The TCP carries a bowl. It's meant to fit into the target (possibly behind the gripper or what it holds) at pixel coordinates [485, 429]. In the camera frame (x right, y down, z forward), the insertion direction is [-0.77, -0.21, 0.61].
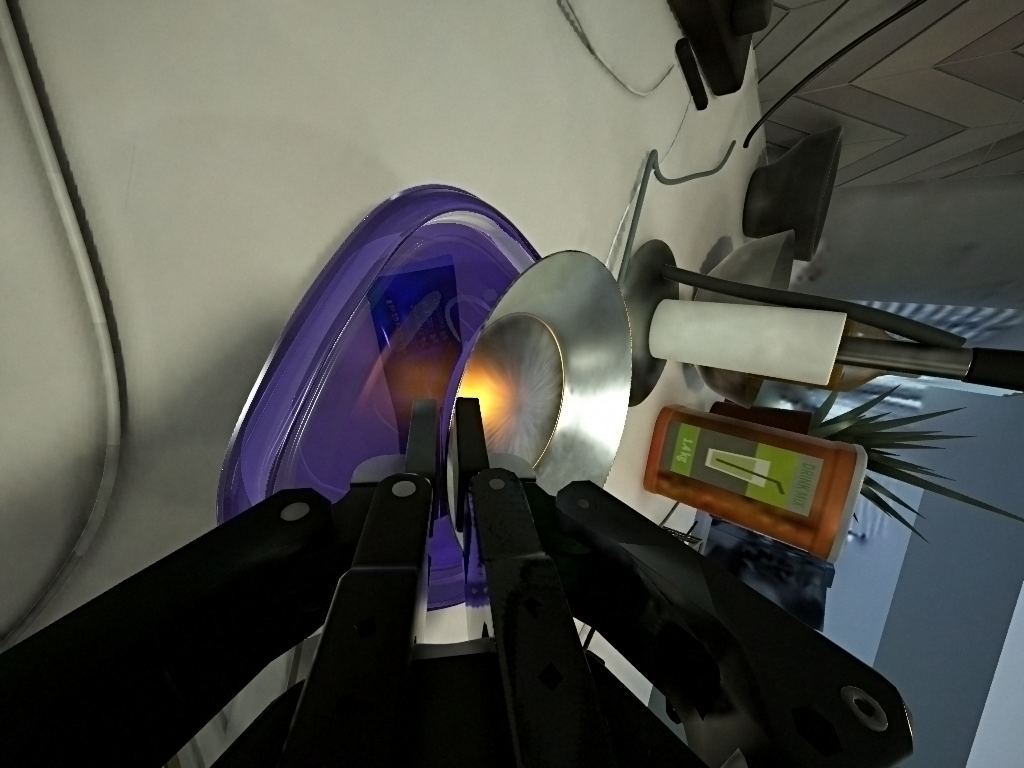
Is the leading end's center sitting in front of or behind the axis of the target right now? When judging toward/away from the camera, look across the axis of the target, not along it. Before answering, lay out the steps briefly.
Leading end at (513, 404), target at (485, 429)
Gap along the axis ≈ 2.8 mm
Pushed straight in, it lands at (509, 403)
Its miss has a component of 13.9 px away from the viewer
Scale that way ≈ 1.35 px/mm
Offset = 13.9 / 1.35 = 10.3 mm
Answer: Behind
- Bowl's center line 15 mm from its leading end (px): (540, 412)
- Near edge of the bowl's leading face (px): (448, 378)
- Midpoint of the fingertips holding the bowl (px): (447, 425)
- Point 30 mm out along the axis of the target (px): (540, 450)
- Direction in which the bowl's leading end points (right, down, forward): [-0.78, -0.18, 0.60]
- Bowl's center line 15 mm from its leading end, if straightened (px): (540, 413)
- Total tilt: 1°
